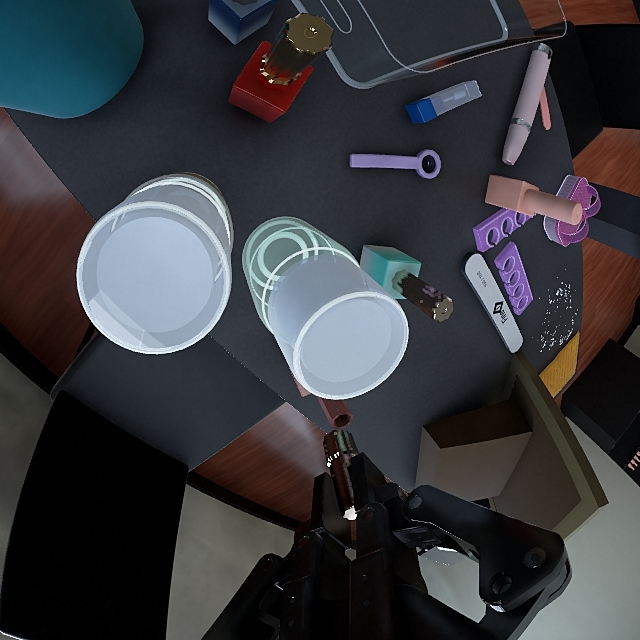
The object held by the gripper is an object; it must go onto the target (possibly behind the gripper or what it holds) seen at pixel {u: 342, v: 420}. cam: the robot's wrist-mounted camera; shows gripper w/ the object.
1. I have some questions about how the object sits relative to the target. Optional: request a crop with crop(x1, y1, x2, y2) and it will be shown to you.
crop(260, 360, 410, 510)
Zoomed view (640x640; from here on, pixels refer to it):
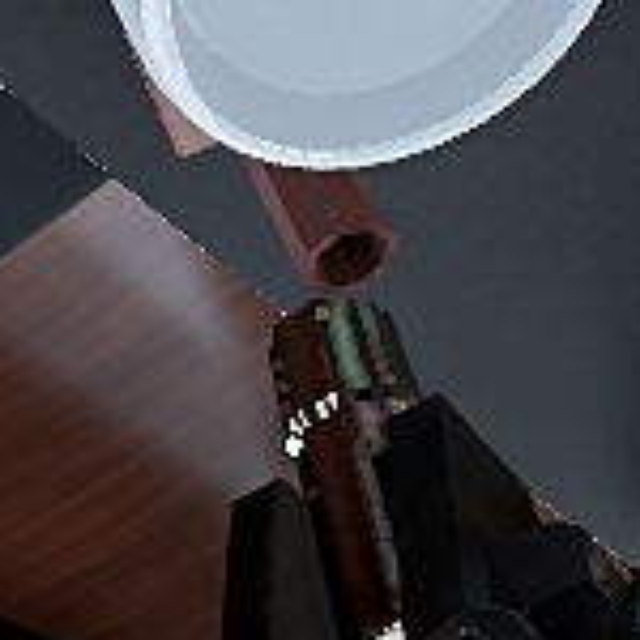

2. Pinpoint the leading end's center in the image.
[330, 337]

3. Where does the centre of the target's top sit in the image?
[351, 259]

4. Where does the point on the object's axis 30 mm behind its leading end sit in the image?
[384, 522]

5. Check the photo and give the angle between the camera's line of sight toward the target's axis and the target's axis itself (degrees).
51°

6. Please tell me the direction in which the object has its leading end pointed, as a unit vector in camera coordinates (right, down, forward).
[-0.17, -0.45, 0.88]

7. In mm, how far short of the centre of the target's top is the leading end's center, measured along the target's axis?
5.4 mm

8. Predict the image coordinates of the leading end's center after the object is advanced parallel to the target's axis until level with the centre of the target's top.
[316, 308]

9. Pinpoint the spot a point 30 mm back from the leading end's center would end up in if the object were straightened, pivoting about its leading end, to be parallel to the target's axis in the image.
[421, 516]

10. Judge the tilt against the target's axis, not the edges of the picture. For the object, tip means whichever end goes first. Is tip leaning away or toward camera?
away

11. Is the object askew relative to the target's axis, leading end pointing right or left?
right

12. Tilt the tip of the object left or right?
Left

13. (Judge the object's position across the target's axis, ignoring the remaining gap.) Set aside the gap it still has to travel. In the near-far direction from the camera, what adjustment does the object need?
Move it nearer the camera.
